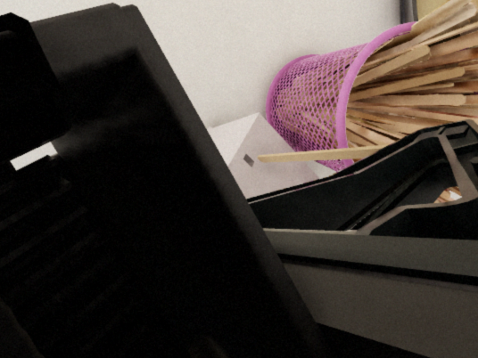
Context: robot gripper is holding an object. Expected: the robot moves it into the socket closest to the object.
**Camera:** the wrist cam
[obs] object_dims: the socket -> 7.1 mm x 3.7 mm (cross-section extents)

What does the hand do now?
Tilt the object's back end 3° up in the image and 11° farther from the camera, pivoting on its leading end. Move the object 3 mm closer to the camera. Then push it straight in.
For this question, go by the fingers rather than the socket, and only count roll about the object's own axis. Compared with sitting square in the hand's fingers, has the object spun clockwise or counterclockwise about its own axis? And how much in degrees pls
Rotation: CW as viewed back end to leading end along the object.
Unclear from this view: probably between 5° counterclockwise and 40° counterclockwise. A closer look or another angle would help.
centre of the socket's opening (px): (248, 160)
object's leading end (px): (259, 159)
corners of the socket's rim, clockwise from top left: (246, 153), (254, 162), (251, 167), (243, 158)
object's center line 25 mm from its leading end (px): (288, 157)
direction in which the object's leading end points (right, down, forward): [-0.46, 0.13, 0.88]
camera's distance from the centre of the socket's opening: 17.5 cm
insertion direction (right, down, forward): [-0.60, 0.20, 0.77]
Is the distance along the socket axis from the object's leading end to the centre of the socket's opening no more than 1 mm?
no
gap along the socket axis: 6 mm
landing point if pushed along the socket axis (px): (252, 160)
